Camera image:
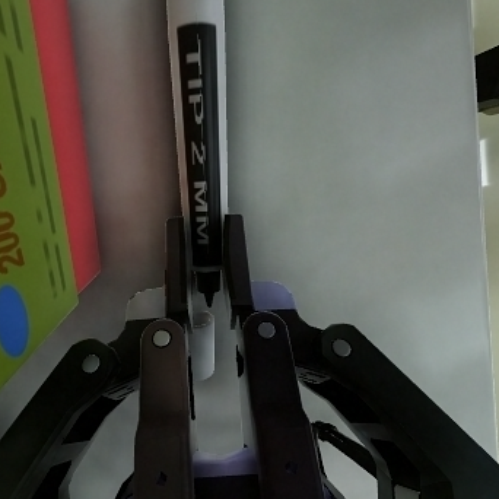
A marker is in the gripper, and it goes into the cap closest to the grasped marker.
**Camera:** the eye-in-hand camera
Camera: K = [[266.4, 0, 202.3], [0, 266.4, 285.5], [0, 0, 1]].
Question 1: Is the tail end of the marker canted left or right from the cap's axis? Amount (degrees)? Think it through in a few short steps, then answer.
Leading end at (209, 306)
50 mm back along its center line: (203, 181)
If it were straight, that would be at (205, 181)
The difference has a component of 1.9 px left
At about 2.78 px/mm, that's 1.9 / 2.78 = 0.7 mm
Its tail end leans asin(0.7 / 50) = 1° that way, so its leading end points right
=> 1 degree left
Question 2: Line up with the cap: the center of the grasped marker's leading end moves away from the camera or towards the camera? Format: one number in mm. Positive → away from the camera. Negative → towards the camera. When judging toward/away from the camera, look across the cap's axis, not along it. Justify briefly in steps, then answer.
Leading end at (209, 306), cap at (195, 318)
Gap along the axis ≈ 4.4 mm
Pushed straight in, it lands at (209, 315)
Its miss has a component of 2.0 px away from the camera
Scale that way ≈ 1.11 px/mm
Offset = 2.0 / 1.11 = 1.8 mm
=> -1.8
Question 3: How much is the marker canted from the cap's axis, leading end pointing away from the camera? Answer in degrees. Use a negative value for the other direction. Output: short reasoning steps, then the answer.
If it were straight, the marker would be seen about 64° from end-on
It's seen about 64° from end-on
Its tail end leans 64 - 64 = 0°
=> 0
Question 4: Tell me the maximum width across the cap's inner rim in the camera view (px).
28
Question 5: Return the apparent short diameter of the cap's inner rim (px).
14
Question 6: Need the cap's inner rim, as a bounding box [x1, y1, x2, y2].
[181, 311, 209, 325]
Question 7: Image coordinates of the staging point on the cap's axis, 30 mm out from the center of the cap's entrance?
(191, 249)
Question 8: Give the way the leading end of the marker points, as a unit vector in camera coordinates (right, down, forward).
[0.05, 0.93, 0.37]
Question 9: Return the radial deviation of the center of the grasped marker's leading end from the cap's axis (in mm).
6.6
